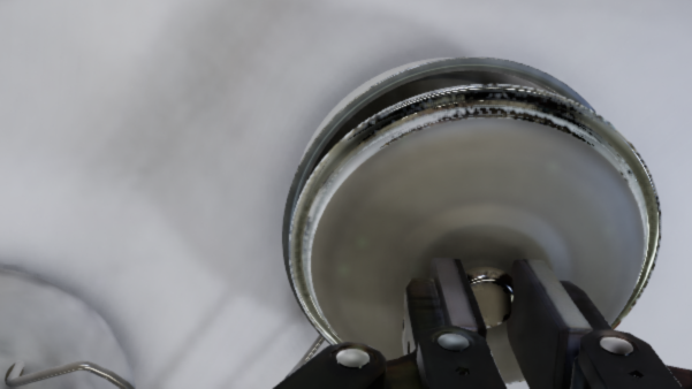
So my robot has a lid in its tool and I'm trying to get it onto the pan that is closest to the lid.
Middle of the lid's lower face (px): (471, 255)
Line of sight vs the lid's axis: 36°

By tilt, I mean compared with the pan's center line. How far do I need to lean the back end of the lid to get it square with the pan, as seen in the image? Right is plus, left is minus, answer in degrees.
7°

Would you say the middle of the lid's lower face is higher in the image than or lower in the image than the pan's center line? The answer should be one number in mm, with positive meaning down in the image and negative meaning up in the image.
0
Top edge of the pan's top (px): (470, 55)
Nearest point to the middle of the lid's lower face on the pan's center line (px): (473, 255)

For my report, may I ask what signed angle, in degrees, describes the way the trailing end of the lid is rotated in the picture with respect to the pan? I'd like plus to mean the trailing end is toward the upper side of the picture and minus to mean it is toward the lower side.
-10°

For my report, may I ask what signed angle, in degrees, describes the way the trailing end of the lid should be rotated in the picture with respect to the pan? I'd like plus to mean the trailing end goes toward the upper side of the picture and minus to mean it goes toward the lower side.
+10°
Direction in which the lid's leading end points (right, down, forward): [0.02, -0.49, 0.87]
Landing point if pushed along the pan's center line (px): (456, 233)
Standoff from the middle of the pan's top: 14 mm
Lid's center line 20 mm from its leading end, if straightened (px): (496, 292)
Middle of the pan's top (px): (458, 233)
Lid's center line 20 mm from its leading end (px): (484, 304)
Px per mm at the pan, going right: 3.5
